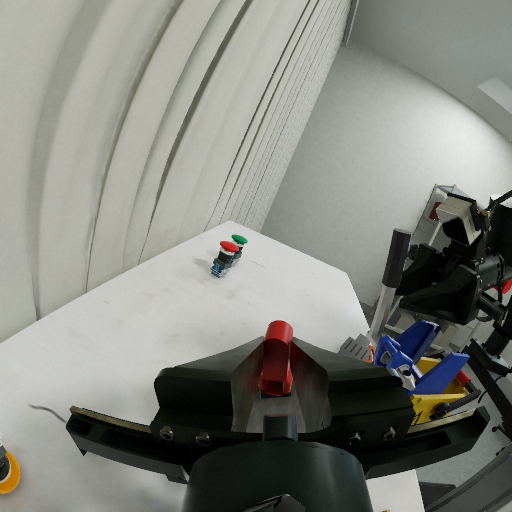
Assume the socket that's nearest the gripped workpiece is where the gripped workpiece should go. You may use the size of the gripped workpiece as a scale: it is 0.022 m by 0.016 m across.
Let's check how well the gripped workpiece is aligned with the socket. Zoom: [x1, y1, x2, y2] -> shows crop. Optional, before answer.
[220, 310, 330, 420]
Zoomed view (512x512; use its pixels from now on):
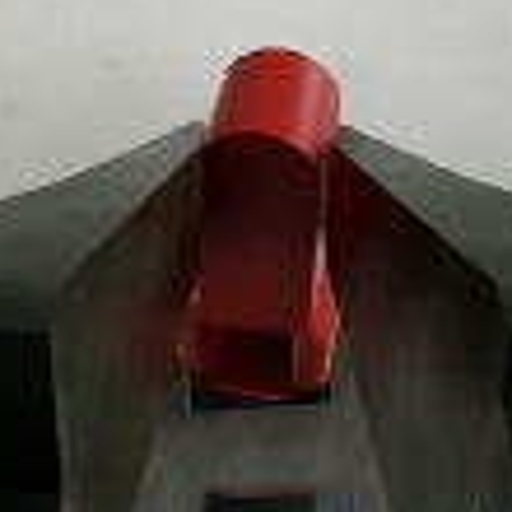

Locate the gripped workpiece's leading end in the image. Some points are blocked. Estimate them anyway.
[260, 358]

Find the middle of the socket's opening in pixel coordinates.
[260, 350]

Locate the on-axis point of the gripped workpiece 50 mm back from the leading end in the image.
[270, 138]

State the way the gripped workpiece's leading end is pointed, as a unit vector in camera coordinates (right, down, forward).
[0.02, 0.89, 0.46]

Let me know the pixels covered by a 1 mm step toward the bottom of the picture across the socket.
6.0

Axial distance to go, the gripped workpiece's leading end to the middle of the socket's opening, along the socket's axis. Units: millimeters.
Hard to tell when looking along the axis: about 0 to 17 mm. A side view would settle it.

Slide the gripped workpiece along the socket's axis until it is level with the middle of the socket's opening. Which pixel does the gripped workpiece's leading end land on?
[260, 362]

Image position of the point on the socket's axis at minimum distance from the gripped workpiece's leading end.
[260, 346]

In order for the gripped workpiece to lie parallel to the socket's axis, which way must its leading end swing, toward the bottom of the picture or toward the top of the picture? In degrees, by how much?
up, 23°

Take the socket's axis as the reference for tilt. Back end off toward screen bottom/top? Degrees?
Toward screen top, 23°

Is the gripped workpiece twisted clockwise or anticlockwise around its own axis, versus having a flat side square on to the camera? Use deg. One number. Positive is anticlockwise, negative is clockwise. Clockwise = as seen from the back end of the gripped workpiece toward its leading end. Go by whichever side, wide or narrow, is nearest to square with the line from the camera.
-9

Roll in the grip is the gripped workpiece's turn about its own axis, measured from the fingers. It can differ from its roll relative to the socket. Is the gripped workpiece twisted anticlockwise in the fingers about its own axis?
no

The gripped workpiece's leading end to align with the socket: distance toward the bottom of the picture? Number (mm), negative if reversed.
-2.0

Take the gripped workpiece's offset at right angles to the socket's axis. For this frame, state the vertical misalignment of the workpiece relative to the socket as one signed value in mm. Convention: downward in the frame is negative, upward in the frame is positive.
-2.0 mm

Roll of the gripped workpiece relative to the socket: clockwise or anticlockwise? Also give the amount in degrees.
clockwise, 16°

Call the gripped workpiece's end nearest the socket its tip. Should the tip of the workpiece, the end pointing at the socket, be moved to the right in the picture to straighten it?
Yes

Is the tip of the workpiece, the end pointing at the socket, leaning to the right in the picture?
No

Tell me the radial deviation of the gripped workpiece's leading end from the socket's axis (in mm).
2.0 mm
